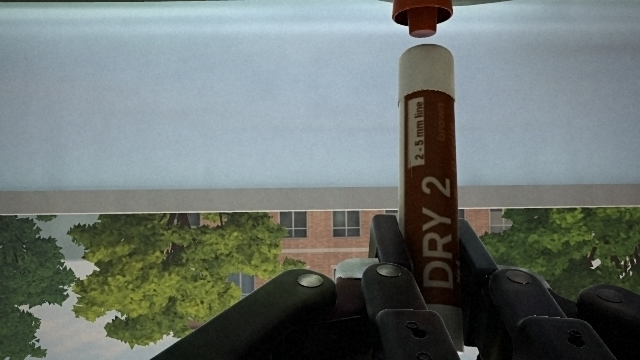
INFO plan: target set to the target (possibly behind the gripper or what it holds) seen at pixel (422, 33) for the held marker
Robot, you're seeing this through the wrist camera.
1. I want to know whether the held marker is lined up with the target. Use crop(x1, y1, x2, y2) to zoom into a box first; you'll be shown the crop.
crop(340, 0, 500, 160)
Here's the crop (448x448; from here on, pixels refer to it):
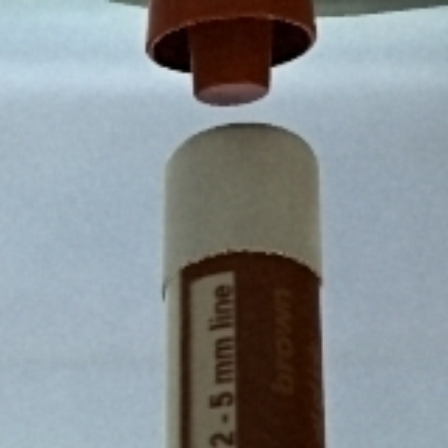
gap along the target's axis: 6.2 mm
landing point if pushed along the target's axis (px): (238, 113)
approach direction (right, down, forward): [-0.02, -1.00, 0.06]
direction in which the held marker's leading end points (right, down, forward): [0.05, -0.92, 0.38]
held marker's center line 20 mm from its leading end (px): (243, 317)
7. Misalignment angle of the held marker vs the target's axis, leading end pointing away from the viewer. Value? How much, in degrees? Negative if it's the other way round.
19
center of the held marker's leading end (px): (239, 165)
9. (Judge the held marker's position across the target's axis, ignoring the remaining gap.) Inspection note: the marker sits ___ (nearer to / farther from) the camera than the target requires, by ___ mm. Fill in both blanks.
Farther from, 6.8 mm
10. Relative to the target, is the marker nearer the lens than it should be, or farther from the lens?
Farther
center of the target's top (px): (231, 95)
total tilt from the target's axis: 19 deg
